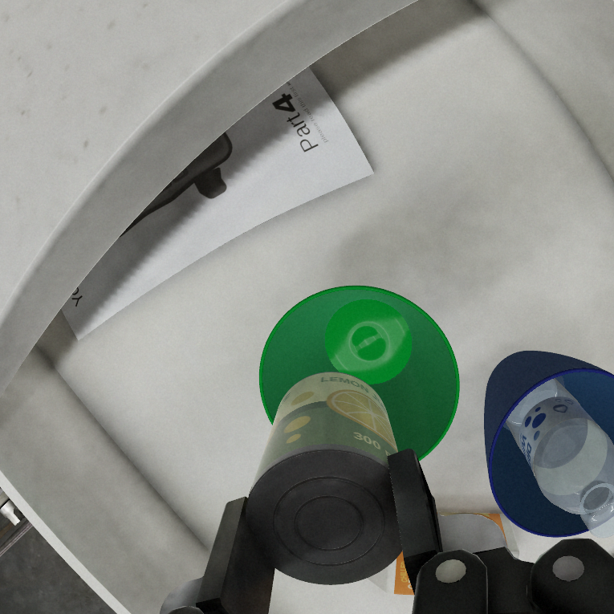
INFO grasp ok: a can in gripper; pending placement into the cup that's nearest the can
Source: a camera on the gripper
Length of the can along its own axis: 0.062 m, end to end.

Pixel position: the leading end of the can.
[332, 424]
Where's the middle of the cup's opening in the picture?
[357, 388]
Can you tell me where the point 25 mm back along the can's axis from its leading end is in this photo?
[331, 456]
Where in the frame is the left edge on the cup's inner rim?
[263, 362]
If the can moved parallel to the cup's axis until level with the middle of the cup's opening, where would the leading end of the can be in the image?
[334, 417]
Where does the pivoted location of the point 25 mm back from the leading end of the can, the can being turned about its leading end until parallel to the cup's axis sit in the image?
[321, 455]
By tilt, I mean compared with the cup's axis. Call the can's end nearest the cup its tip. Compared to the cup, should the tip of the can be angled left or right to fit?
Right.
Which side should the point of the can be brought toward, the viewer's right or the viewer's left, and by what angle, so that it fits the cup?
The viewer's right, 7.0°
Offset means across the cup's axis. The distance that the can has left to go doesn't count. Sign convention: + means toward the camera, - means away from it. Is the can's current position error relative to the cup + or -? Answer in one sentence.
The error is -.
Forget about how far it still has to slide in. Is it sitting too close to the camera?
No
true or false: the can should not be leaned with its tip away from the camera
true
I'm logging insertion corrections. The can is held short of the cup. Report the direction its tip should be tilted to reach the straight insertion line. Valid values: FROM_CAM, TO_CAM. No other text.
TO_CAM
